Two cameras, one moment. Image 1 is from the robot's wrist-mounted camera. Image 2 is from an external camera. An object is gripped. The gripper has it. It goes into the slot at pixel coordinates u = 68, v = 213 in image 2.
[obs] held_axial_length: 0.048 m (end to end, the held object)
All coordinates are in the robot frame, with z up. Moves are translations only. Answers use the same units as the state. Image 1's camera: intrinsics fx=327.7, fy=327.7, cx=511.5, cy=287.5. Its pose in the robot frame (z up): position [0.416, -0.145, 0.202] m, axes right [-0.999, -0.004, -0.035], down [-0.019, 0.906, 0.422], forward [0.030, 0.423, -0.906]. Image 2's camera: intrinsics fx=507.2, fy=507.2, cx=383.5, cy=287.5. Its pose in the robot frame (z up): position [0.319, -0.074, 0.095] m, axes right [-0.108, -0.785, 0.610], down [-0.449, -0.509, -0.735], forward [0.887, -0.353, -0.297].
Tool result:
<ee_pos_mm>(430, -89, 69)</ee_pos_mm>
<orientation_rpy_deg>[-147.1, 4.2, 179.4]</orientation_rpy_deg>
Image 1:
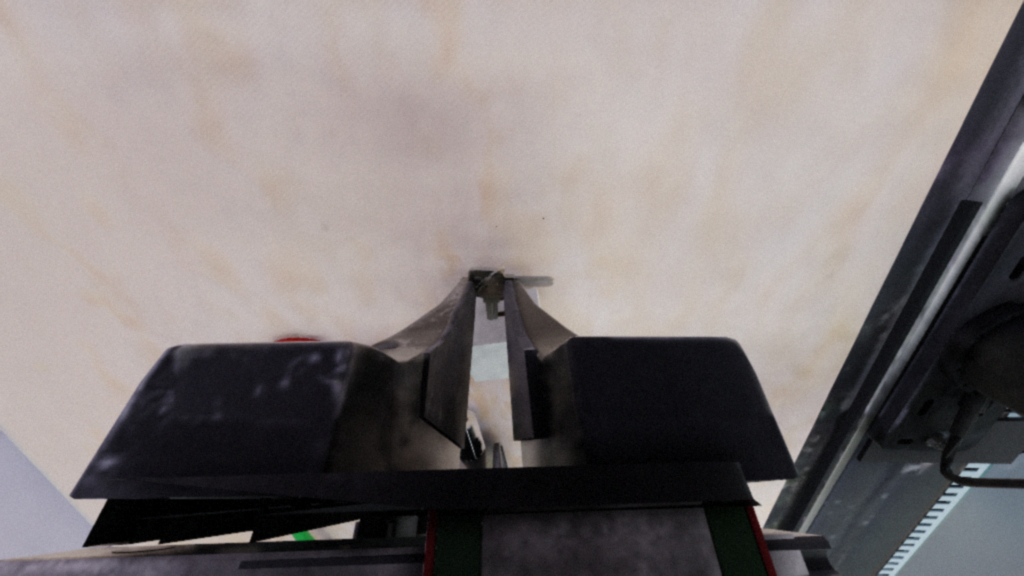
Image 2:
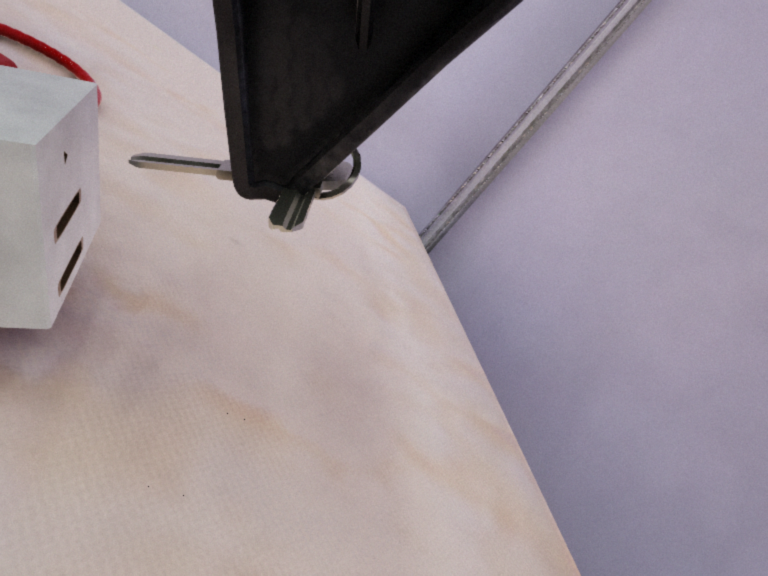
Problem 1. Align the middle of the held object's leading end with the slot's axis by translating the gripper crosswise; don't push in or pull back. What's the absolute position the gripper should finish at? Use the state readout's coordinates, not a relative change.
(423, -95, 60)
